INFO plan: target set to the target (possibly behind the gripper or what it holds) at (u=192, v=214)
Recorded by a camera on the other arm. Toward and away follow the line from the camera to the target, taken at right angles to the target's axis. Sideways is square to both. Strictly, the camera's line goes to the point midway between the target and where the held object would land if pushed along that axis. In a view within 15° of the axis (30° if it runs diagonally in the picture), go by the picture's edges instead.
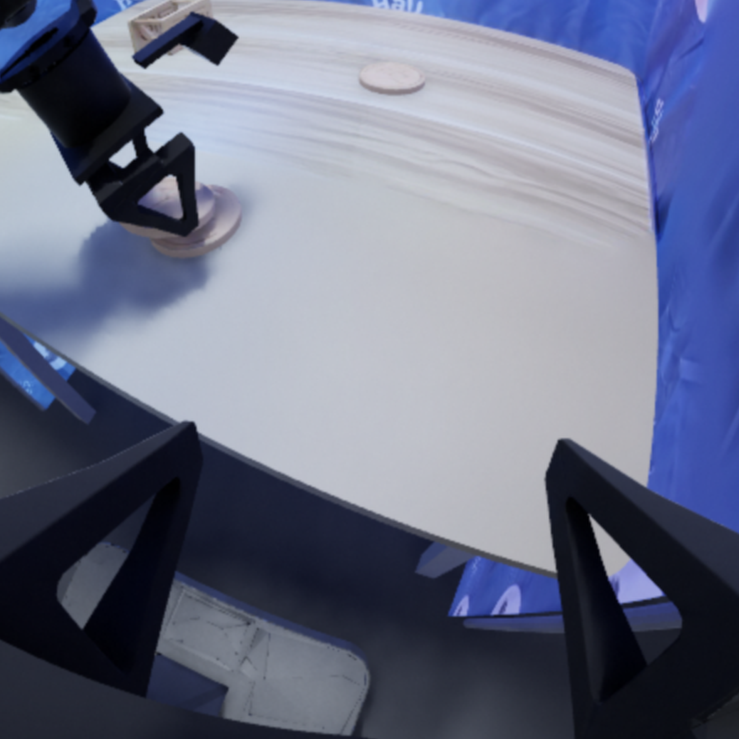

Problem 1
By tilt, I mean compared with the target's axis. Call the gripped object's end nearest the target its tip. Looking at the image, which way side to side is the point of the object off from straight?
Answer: Left
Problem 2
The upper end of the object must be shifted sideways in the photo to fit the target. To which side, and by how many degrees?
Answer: Left, 14°
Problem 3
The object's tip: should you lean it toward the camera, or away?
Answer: away
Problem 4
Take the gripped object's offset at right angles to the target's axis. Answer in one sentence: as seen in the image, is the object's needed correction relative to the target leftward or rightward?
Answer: Its needed correction is rightward.
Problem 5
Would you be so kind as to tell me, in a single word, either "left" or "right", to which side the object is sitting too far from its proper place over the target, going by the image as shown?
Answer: left
